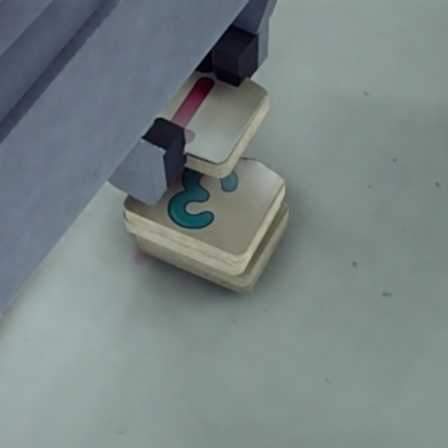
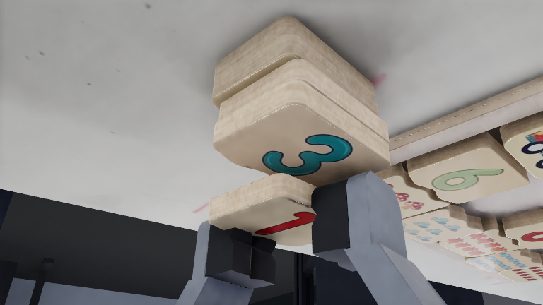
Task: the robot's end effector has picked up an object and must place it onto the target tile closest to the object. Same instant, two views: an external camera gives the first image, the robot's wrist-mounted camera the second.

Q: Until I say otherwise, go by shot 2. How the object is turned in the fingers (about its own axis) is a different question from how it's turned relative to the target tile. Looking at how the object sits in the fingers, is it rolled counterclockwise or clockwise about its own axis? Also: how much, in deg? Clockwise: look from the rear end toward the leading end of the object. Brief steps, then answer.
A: Across its leading end, its midline runs from [249, 217] to [328, 191]
Square in the fingers, that would run from [246, 216] to [331, 193]
So it's rolled about 5° counterclockwise
Answer: Counterclockwise, 5°
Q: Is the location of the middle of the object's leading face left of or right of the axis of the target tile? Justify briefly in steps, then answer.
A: Leading end at [286, 205], target tile at [301, 158]
Gap along the axis ≈ 3.6 mm
Pushed straight on, it lands at [286, 193]
Its miss has a component of 14.7 px left
Scale that way ≈ 3.97 px/mm
Offset = 14.7 / 3.97 = 3.7 mm
Answer: Left
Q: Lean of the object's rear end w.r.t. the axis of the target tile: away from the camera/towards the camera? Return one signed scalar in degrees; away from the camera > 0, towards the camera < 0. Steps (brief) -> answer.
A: If it were straight, the object would be seen about 68° from end-on
It's seen about 70° from end-on
Its rear end leans 70 - 68 = 2° away from the camera, so its leading end points towards the camera
Answer: 2
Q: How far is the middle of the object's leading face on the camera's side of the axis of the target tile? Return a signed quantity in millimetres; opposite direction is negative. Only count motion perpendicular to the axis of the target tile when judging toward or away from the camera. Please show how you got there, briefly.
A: Shot 2: leading end at [286, 205], target tile at [301, 158]
Shot 1: leading end at [190, 119], target tile at [204, 189]
Let g be the gap along the axis, d the offset away from shot 2's camera, and s the offset to the right in shot 2
s ≈ -3.7 mm
In shot 2 it looks 12.7 mm out along the axis: 0.88 g + 0.48 d + 0.01 s = 12.7
In shot 1 it looks 18.8 mm out along the axis: 0.55 g + 0.8 d - 0.24 s = 18.8
Solving: g = 3.6 mm, d = 19.9 mm
Answer: -19.9
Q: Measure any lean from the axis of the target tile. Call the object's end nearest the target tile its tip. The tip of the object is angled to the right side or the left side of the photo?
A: It is angled to the left side.
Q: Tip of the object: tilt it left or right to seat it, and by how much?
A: Right by 3°
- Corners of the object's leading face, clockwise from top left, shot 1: [158, 62], [275, 99], [225, 181], [107, 138]
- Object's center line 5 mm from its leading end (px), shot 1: [188, 106]
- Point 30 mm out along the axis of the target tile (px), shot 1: [199, 117]
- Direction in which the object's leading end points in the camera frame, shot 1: [0.20, 0.43, 0.88]
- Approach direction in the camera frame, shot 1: [0.15, 0.42, 0.90]
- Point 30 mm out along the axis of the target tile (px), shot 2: [302, 291]
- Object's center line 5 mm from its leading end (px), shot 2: [286, 223]
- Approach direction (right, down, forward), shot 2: [0.03, -0.87, 0.49]
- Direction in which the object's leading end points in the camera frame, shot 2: [-0.02, -0.89, 0.46]
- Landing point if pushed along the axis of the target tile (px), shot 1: [191, 127]
